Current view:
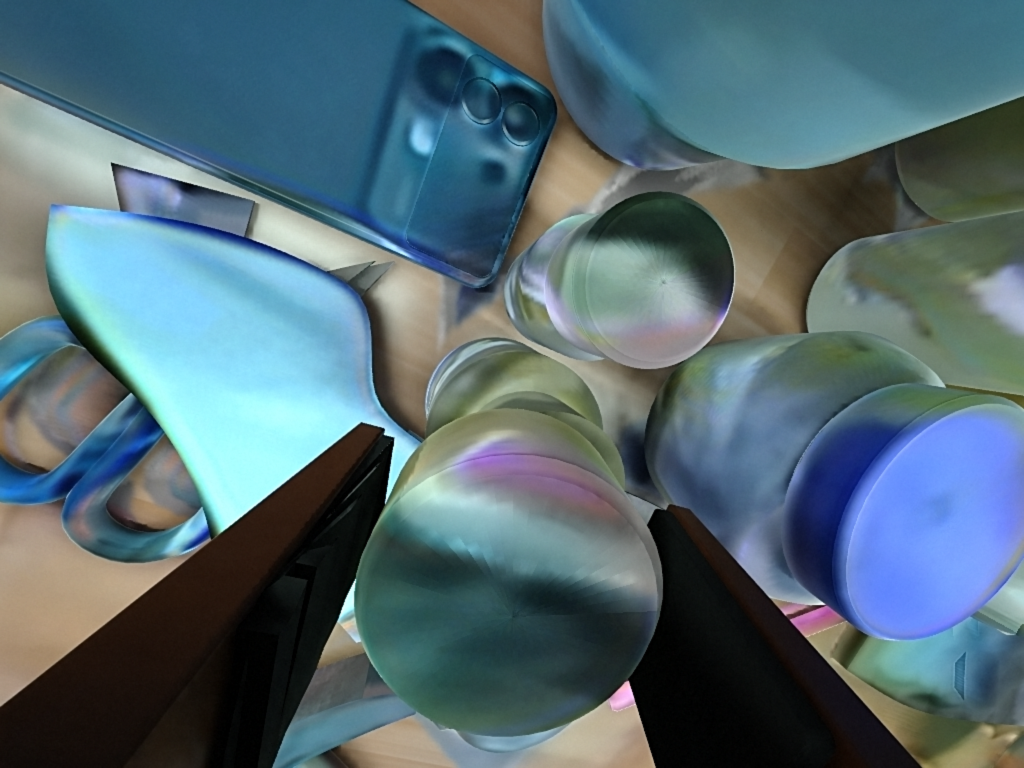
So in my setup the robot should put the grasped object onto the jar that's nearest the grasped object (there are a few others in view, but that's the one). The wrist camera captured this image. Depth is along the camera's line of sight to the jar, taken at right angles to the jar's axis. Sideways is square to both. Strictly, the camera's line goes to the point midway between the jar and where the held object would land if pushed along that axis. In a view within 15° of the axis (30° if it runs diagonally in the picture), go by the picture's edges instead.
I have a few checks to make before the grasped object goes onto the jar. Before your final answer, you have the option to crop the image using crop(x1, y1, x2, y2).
crop(330, 340, 730, 740)
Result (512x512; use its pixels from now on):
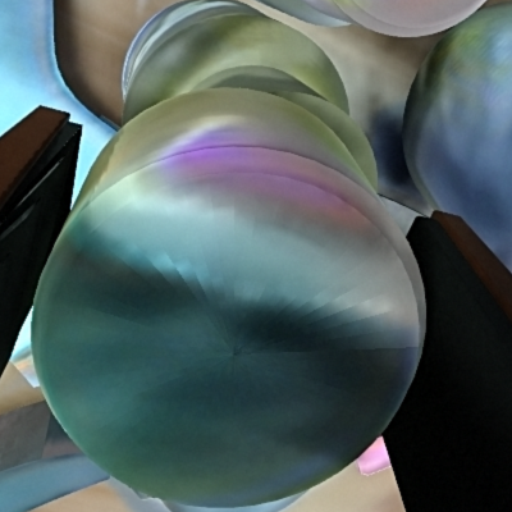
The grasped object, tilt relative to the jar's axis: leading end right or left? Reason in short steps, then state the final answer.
Leading end at (224, 235)
20 mm back along its center line: (230, 334)
If it were straight, that would be at (254, 330)
The difference has a component of 24.0 px left
At about 8.69 px/mm, that's 24.0 / 8.69 = 2.8 mm
Its tail end leans asin(2.8 / 20) = 8° that way, so its leading end points right
Final answer: right
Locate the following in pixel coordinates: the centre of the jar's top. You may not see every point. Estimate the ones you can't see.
(279, 194)
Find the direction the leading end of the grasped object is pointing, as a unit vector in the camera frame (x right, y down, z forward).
[-0.05, -0.21, 0.98]
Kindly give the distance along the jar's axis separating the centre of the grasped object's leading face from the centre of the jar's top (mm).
7.3 mm
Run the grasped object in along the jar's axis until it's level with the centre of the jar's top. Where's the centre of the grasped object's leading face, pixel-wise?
(217, 211)
